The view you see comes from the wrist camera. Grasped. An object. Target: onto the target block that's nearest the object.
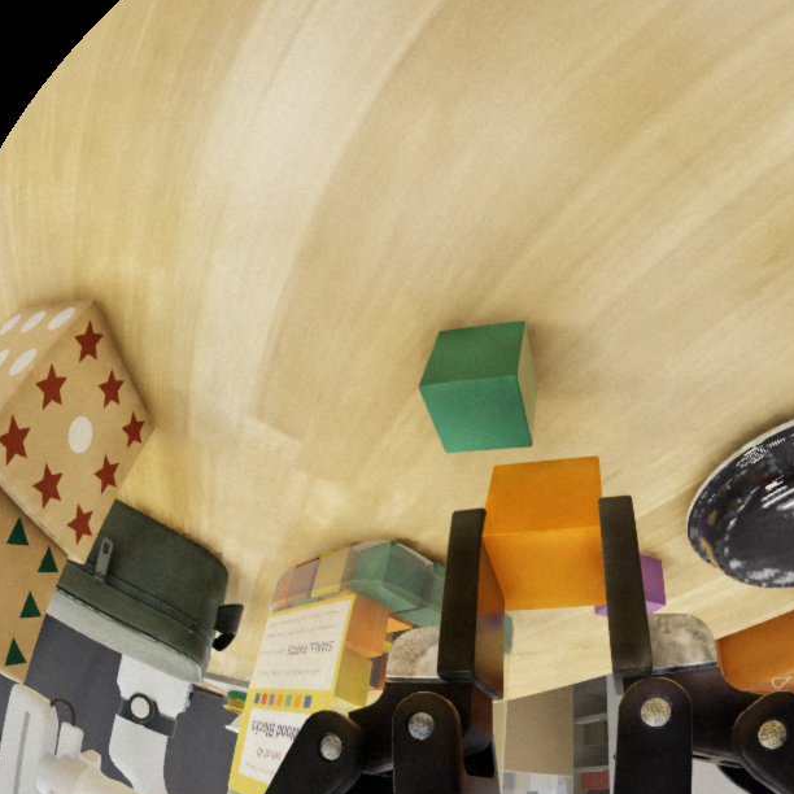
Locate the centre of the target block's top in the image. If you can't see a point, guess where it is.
(477, 418)
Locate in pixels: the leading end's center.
(552, 500)
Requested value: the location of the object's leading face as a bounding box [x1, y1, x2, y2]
[493, 454, 605, 539]
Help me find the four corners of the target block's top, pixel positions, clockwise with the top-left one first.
(416, 386), (516, 375), (533, 448), (445, 454)
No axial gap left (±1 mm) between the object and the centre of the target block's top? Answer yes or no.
No
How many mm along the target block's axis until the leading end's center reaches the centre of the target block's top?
15 mm
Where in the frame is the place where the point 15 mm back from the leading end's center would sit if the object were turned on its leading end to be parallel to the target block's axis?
(551, 549)
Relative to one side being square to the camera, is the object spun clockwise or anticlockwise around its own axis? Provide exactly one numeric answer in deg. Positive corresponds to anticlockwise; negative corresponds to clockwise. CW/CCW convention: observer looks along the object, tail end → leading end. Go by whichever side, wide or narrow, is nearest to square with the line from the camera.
+10
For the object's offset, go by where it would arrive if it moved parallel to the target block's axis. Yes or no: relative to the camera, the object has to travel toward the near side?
Yes
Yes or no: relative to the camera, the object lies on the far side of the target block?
Yes
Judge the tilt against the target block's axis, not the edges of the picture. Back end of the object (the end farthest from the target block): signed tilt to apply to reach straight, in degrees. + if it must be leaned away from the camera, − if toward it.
14°
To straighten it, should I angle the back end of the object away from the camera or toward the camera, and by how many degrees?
Away from the camera, 14 degrees
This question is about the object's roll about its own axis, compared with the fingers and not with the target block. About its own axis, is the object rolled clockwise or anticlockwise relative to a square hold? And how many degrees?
0°
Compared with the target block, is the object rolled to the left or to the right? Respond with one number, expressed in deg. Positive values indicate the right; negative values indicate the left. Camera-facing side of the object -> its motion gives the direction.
-1
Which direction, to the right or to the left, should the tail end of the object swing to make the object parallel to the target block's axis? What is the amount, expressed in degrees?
2° right
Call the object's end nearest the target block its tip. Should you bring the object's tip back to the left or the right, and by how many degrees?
The left, 2°
